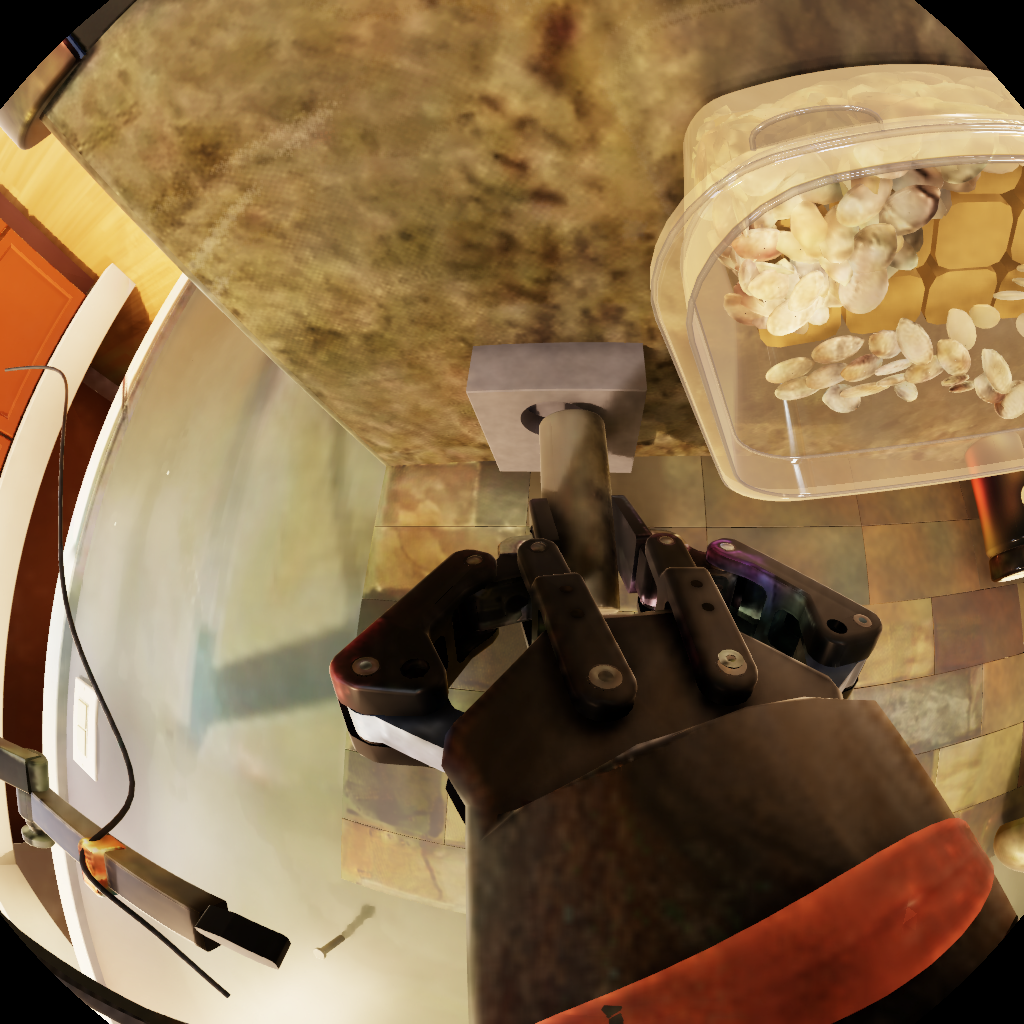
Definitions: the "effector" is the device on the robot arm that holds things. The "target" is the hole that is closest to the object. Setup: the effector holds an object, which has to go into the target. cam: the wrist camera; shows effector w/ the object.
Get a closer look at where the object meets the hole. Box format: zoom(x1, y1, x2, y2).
zoom(430, 310, 720, 600)
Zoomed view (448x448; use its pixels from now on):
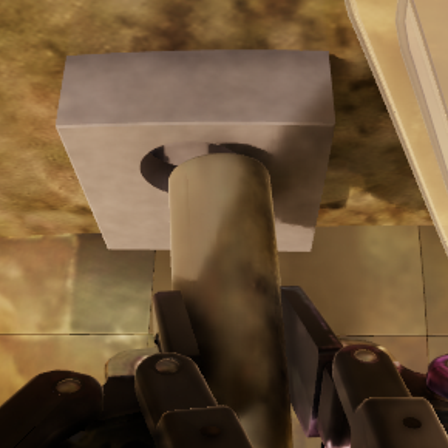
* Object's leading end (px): (218, 178)
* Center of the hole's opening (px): (194, 170)
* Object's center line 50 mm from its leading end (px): (230, 355)
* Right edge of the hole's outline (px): (248, 173)
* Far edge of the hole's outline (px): (194, 197)
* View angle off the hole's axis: 59°
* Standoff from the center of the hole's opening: 4.3 mm
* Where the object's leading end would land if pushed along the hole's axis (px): (219, 165)

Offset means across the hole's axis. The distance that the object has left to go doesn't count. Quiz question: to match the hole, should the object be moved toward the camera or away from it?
Away from it

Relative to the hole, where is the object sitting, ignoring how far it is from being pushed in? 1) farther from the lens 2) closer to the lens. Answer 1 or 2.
2

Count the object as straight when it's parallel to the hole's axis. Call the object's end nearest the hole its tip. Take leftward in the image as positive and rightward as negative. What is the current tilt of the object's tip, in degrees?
5°

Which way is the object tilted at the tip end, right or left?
Left
